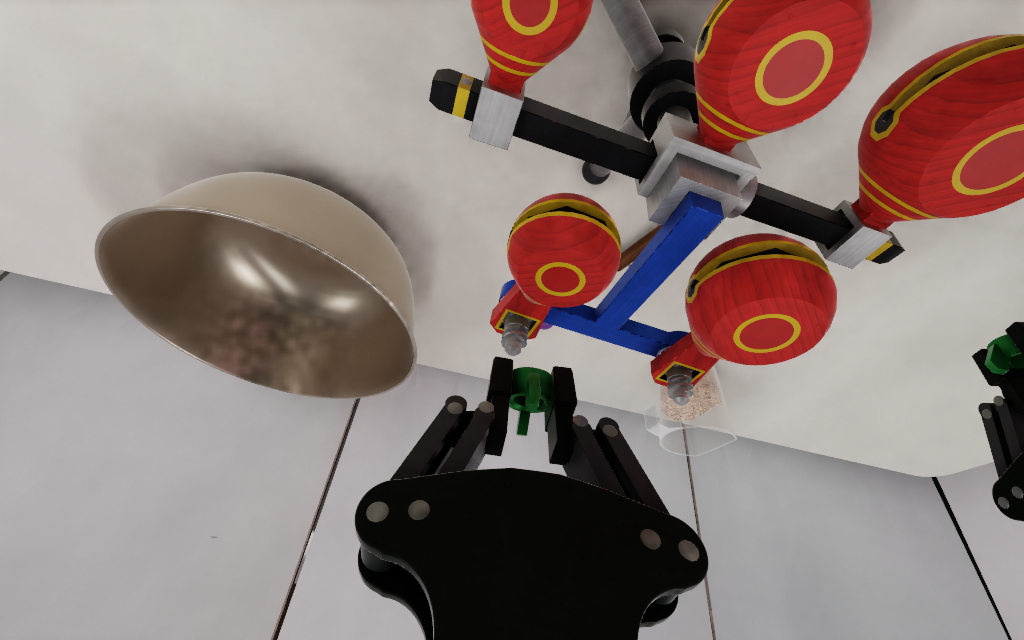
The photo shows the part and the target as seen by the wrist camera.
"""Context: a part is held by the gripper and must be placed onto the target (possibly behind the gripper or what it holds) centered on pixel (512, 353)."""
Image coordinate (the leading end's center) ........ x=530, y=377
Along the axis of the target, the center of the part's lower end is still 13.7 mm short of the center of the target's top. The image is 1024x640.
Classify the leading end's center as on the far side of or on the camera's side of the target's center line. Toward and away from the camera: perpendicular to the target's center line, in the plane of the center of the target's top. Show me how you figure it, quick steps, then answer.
Leading end at x=530, y=377, target at x=512, y=353
Gap along the axis ≈ 13.7 mm
Pushed straight on, it lands at x=533, y=348
Its miss has a component of 7.4 px towards the camera
Scale that way ≈ 1.36 px/mm
Offset = 7.4 / 1.36 = 5.4 mm
So: Camera's side

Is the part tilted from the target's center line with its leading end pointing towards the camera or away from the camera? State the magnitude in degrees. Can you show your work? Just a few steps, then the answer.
If it were straight, the part would be seen about 59° from end-on
It's seen about 63° from end-on
Its rear end leans 63 - 59 = 4° away from the camera, so its leading end points towards the camera
So: 4° towards

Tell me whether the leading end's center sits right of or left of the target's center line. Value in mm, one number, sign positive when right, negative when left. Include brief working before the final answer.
Leading end at x=530, y=377, target at x=512, y=353
Gap along the axis ≈ 13.7 mm
Pushed straight on, it lands at x=533, y=348
Its miss has a component of 20.5 px right
Scale that way ≈ 2.43 px/mm
Offset = 20.5 / 2.43 = 8.4 mm
So: 8.4
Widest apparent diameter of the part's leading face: 47 px
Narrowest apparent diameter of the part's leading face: 21 px
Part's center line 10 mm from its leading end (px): x=528, y=401
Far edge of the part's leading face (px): x=529, y=387
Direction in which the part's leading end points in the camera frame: [0.12, -0.82, 0.56]
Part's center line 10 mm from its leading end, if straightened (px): x=528, y=400
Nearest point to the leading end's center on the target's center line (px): x=508, y=381
